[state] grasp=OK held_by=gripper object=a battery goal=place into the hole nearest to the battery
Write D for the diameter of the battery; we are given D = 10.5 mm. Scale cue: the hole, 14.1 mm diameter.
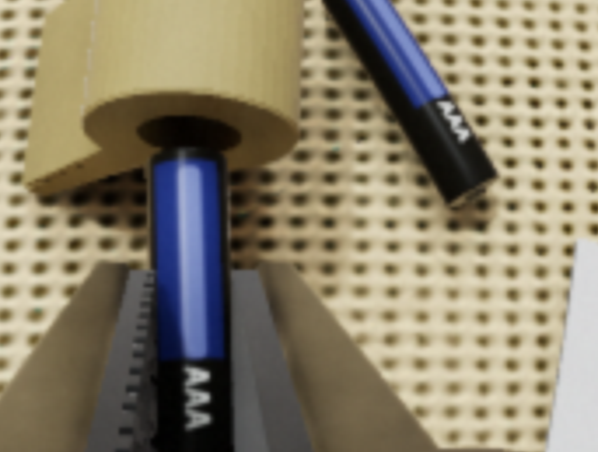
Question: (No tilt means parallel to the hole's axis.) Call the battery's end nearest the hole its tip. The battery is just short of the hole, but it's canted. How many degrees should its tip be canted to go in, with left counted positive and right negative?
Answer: -6°
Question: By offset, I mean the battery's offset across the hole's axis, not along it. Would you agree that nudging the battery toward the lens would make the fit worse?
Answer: Yes
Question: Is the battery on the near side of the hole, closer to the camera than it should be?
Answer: Yes
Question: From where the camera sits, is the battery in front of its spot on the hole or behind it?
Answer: in front
